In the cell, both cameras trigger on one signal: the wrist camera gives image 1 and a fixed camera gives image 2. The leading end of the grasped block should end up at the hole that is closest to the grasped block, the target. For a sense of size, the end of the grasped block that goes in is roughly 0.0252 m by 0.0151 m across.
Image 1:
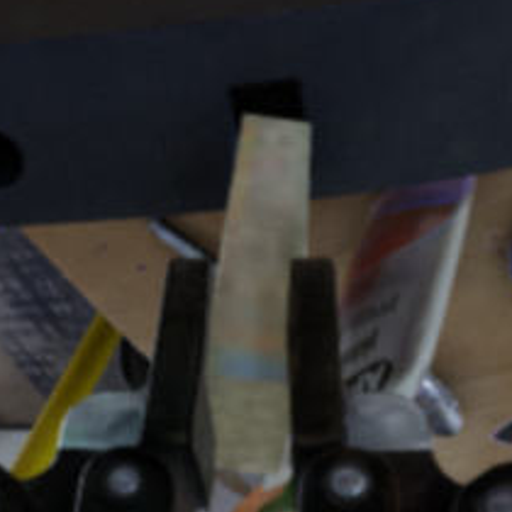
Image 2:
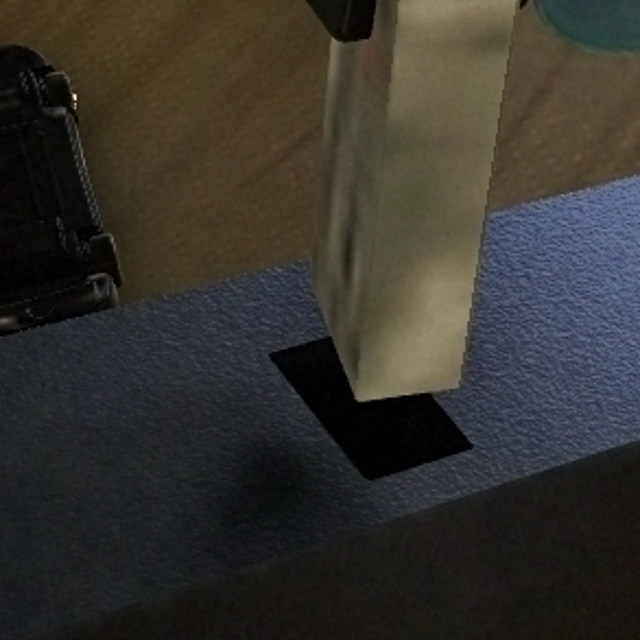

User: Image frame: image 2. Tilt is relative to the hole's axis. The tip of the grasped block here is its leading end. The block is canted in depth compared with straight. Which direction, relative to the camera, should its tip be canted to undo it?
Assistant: Toward the camera
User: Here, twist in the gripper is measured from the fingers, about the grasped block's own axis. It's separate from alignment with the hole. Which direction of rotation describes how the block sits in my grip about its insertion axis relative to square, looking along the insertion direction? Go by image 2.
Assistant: Clockwise
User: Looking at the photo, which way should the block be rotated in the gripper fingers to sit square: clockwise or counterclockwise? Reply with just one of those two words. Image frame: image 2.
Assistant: counterclockwise
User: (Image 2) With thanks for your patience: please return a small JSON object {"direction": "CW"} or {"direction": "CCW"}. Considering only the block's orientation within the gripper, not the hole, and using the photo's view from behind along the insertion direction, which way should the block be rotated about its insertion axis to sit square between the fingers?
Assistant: {"direction": "CCW"}
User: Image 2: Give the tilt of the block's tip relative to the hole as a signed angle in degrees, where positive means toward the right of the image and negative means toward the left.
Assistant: +4°
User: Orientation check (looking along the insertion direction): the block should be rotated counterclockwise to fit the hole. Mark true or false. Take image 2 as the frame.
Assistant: True
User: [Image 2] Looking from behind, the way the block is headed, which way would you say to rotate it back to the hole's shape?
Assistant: Counterclockwise.
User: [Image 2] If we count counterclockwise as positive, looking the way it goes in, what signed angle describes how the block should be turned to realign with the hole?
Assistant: 15°
